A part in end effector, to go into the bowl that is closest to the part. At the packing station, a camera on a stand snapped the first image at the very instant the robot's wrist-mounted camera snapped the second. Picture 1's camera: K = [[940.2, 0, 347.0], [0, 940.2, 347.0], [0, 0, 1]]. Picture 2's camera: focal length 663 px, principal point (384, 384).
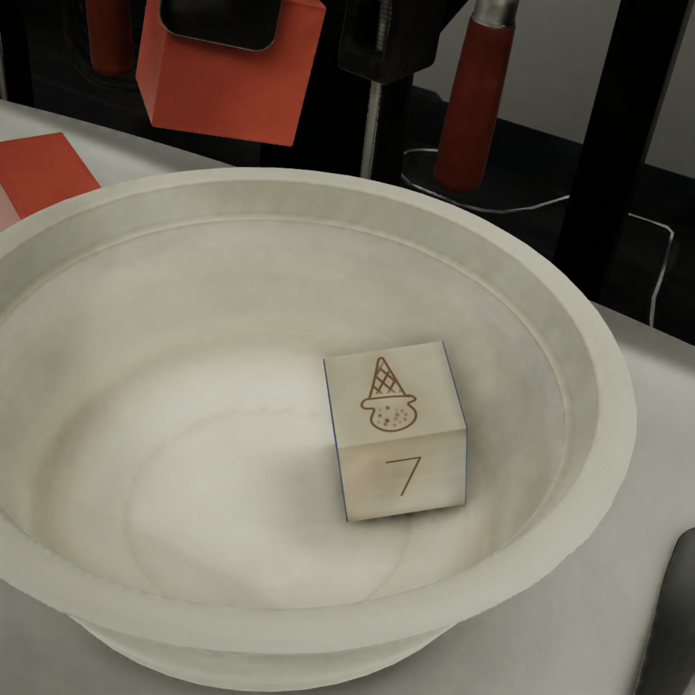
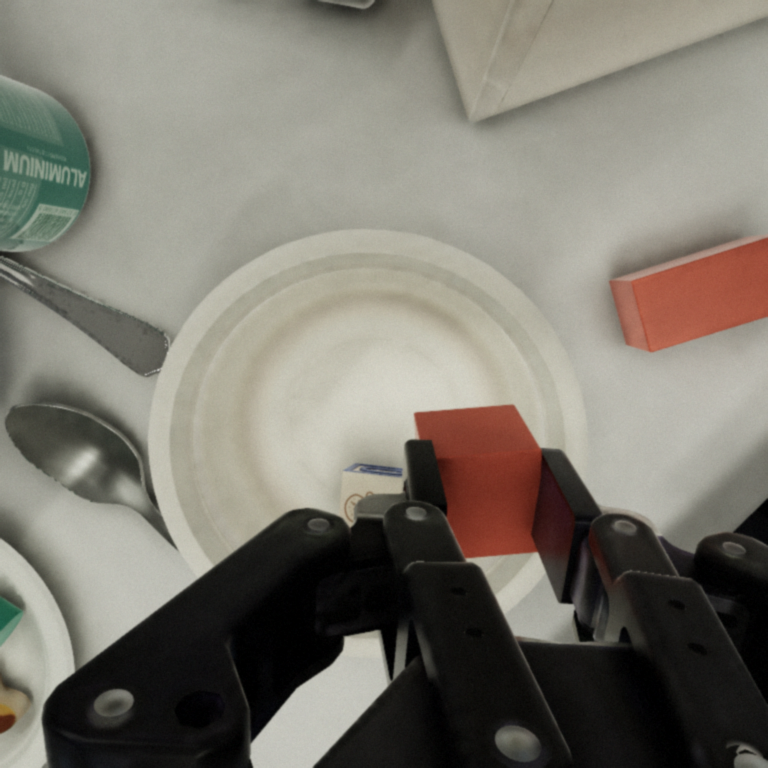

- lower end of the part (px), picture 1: (211, 111)
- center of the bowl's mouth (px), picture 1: (277, 337)
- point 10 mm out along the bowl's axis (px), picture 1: (278, 300)
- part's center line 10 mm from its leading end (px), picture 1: (220, 66)
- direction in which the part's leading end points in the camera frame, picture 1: [-0.26, 0.82, 0.50]
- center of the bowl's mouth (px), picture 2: (365, 454)
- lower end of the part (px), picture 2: (465, 454)
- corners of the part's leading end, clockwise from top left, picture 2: (413, 411), (514, 403), (514, 494), (419, 503)
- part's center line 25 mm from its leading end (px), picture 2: (481, 498)
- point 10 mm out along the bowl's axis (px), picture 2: (363, 462)
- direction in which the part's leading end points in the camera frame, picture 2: [-0.05, -0.35, 0.93]
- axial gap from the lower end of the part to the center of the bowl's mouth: 3.81 cm
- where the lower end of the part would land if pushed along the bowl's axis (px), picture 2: (456, 425)
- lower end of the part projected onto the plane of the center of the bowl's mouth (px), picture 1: (212, 258)
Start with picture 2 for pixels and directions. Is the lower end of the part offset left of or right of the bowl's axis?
right
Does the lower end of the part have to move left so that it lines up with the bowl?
yes
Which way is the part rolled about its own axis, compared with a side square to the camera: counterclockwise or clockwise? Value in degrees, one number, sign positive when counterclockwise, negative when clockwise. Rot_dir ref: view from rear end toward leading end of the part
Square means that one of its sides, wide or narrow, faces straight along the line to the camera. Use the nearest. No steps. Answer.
-16
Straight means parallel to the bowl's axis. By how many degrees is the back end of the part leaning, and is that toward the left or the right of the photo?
5°, toward the right.
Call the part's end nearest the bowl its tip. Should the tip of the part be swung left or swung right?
It should be swung right.
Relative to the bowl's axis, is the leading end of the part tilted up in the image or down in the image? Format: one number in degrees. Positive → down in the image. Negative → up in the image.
-12
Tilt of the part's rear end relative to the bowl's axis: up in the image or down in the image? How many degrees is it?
down, 12°
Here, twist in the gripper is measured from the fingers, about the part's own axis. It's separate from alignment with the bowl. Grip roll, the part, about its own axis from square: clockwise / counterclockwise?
counterclockwise
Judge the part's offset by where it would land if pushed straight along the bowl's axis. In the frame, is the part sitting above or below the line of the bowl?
Above
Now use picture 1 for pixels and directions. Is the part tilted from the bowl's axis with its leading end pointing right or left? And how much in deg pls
left, 11°
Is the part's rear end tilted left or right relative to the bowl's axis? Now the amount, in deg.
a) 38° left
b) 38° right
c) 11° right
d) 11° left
c
